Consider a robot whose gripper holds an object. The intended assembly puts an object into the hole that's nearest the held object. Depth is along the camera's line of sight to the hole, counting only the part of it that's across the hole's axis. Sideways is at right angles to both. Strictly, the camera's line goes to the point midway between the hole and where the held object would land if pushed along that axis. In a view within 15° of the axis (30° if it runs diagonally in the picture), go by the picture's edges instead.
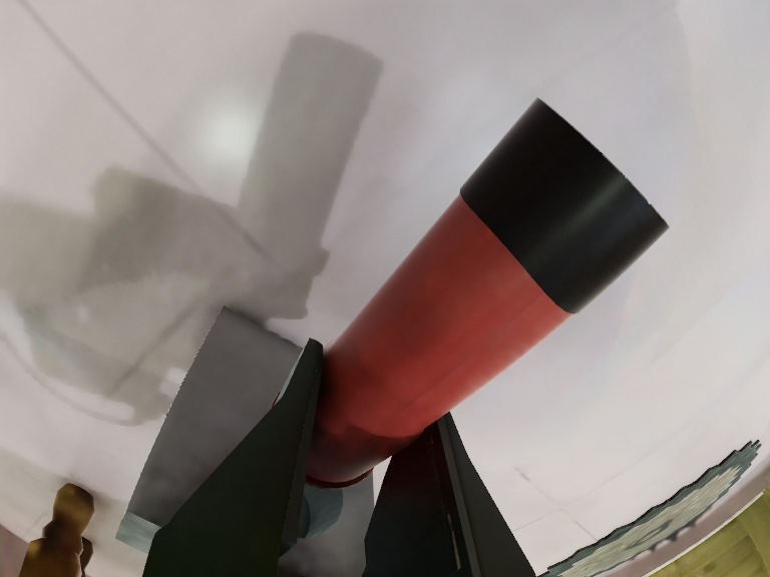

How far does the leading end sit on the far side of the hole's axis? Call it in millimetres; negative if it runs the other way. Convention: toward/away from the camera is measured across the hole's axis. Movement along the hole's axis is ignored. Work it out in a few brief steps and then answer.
Leading end at (325,432), hole at (290,480)
Gap along the axis ≈ 22.1 mm
Pushed straight in, it lands at (297,457)
Its miss has a component of 19.9 px away from the camera
Scale that way ≈ 1.79 px/mm
Offset = 19.9 / 1.79 = 11.1 mm
Final answer: +11.1
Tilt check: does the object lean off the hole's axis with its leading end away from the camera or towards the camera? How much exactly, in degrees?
away, 17 deg
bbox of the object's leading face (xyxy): [266, 379, 378, 490]
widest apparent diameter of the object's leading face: 120 px
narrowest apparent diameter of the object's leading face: 101 px
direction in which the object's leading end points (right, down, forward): [-0.50, 0.62, 0.60]
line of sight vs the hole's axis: 39 deg
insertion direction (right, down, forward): [-0.62, 0.71, 0.34]
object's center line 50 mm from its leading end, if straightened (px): (409,350)
